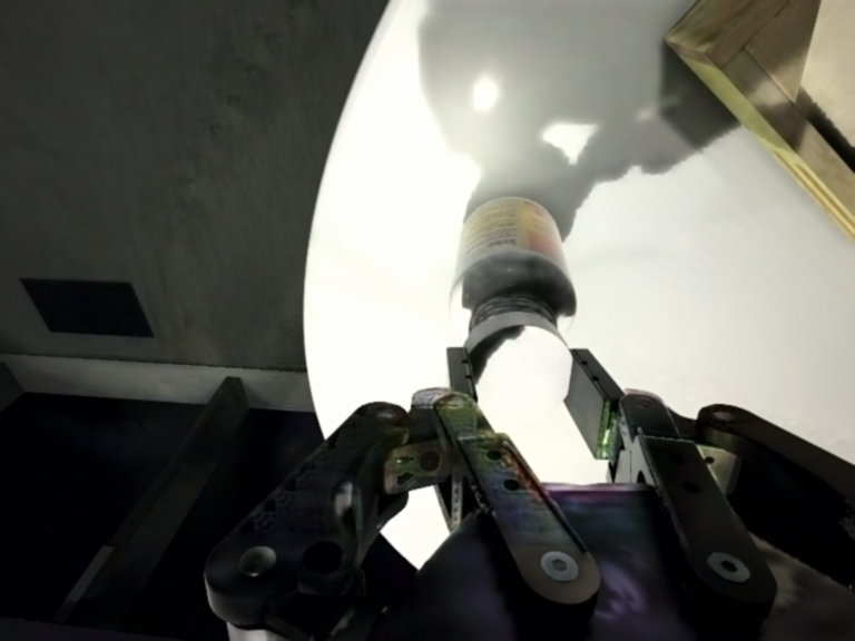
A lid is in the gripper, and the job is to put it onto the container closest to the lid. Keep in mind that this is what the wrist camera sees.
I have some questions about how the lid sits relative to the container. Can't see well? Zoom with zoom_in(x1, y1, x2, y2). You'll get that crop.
zoom_in(410, 270, 590, 450)
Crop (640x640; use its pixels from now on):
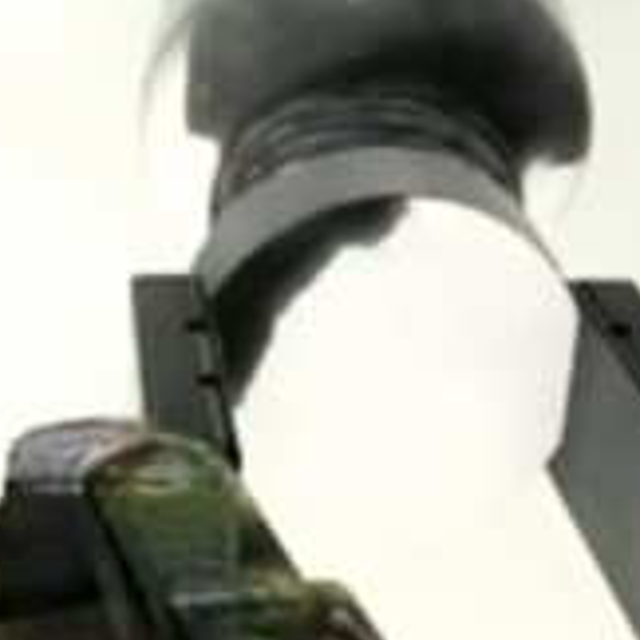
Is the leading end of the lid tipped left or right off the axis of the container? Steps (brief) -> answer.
Leading end at x=366, y=325
10 mm back along its center line: x=384, y=372
If it were straight, that would be at x=369, y=390
The difference has a component of 15.6 px right
At about 10.21 px/mm, that's 15.6 / 10.21 = 1.5 mm
Its tail end leans asin(1.5 / 10) = 9° that way, so its leading end points left
=> left
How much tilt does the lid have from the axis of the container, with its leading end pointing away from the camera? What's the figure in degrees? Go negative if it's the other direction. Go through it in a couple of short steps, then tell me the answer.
If it were straight, the lid would be seen about 41° from end-on
It's seen about 30° from end-on
Its tail end leans 41 - 30 = 11° toward the camera, so its leading end points away from the camera
=> +11
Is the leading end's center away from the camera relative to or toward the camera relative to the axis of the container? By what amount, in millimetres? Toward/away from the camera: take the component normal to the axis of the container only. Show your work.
Leading end at x=366, y=325, container at x=366, y=275
Gap along the axis ≈ 14.2 mm
Pushed straight on, it lands at x=363, y=241
Its miss has a component of 33.8 px toward the camera
Scale that way ≈ 7.02 px/mm
Offset = 33.8 / 7.02 = 4.8 mm
=> 4.8 mm toward
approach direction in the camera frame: [0.12, -0.58, 0.80]
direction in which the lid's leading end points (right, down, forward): [-0.01, -0.39, 0.92]
